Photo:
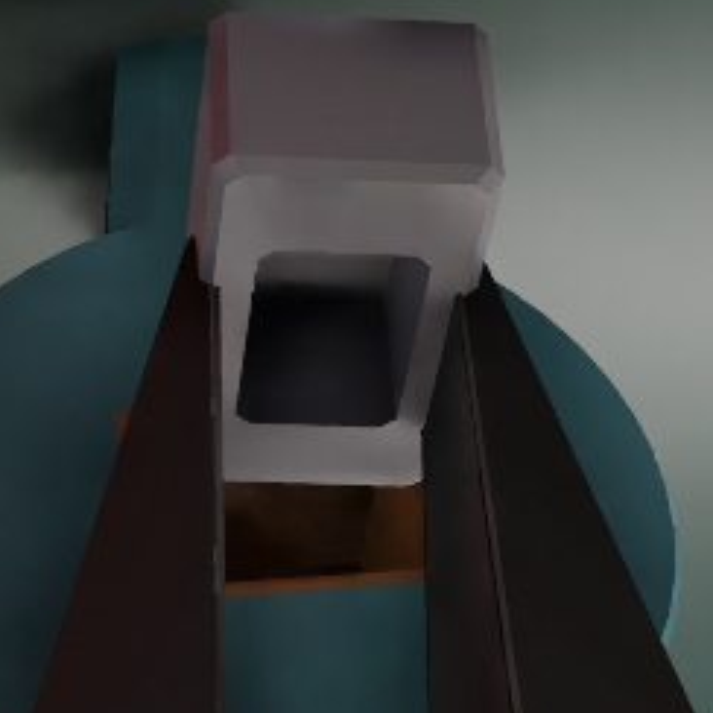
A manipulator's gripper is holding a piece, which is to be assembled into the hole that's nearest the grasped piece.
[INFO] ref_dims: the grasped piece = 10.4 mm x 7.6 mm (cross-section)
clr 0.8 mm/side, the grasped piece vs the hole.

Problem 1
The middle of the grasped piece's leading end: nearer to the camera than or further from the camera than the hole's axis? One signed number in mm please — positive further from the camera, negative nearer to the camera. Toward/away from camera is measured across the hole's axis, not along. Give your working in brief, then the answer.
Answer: Leading end at (298, 414), hole at (281, 494)
Gap along the axis ≈ 7.7 mm
Pushed straight in, it lands at (279, 528)
Its miss has a component of 33.5 px nearer to the camera
Scale that way ≈ 17.72 px/mm
Offset = 33.5 / 17.72 = 1.9 mm
=> -1.9
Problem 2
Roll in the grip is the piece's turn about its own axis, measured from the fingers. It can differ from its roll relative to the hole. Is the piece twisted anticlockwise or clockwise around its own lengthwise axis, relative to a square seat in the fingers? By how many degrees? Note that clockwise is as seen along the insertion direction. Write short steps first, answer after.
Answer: Across its leading end, its midline runs from (175, 410) to (421, 418)
Square in the fingers, that would run from (175, 408) to (422, 420)
So it's rolled about 1° anticlockwise
=> 1° anticlockwise
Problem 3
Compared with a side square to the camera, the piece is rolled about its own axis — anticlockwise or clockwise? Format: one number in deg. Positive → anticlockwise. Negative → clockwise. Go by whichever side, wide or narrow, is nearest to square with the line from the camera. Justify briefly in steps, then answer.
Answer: Across its leading end, its midline runs from (175, 410) to (421, 418)
Square to the camera, that would run from (176, 392) to (421, 436)
So it's rolled about 10° anticlockwise
=> +10
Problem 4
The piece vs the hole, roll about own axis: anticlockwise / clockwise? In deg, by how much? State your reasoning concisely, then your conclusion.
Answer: Across its leading end, its midline runs from (175, 410) to (421, 418)
Matched to the hole, that would run from (176, 423) to (419, 406)
So it's rolled about 7° clockwise
=> 7° clockwise
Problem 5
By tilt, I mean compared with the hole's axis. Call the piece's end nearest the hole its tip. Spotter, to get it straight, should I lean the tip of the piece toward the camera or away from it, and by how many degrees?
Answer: Toward the camera, 4°
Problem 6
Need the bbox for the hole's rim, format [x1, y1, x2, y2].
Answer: [135, 408, 433, 587]
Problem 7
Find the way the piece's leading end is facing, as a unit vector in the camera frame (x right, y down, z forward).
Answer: [-0.08, 0.66, 0.75]
